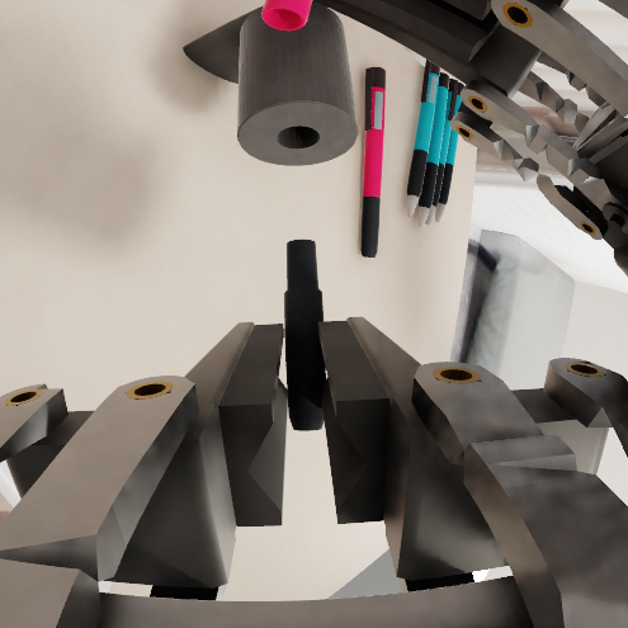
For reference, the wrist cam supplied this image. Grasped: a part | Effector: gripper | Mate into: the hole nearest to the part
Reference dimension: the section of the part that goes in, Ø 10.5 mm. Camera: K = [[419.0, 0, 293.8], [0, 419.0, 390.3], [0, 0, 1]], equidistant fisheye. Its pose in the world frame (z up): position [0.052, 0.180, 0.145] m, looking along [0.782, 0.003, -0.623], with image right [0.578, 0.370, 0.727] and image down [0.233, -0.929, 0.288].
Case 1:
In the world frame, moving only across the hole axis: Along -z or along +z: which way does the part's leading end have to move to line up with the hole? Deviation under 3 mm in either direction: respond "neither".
neither

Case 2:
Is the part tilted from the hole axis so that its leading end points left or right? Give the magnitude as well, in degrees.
0 degrees

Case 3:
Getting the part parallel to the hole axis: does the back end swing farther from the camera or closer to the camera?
Closer

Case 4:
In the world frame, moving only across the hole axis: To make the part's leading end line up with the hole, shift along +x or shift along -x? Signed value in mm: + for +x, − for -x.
-0.2

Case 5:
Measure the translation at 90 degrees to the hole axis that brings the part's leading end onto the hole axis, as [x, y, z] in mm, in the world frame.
[-0.2, 0.2, 0.8]

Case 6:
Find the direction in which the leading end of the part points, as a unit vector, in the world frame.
[-0.29, 0.91, -0.28]
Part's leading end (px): (301, 243)
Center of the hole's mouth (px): (298, 137)
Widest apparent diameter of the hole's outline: 43 px
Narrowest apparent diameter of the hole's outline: 23 px
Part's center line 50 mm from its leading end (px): (307, 426)
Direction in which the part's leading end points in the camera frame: [-0.04, -1.00, -0.05]
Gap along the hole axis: 34.6 mm
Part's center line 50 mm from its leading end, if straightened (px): (308, 427)
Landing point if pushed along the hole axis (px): (296, 139)
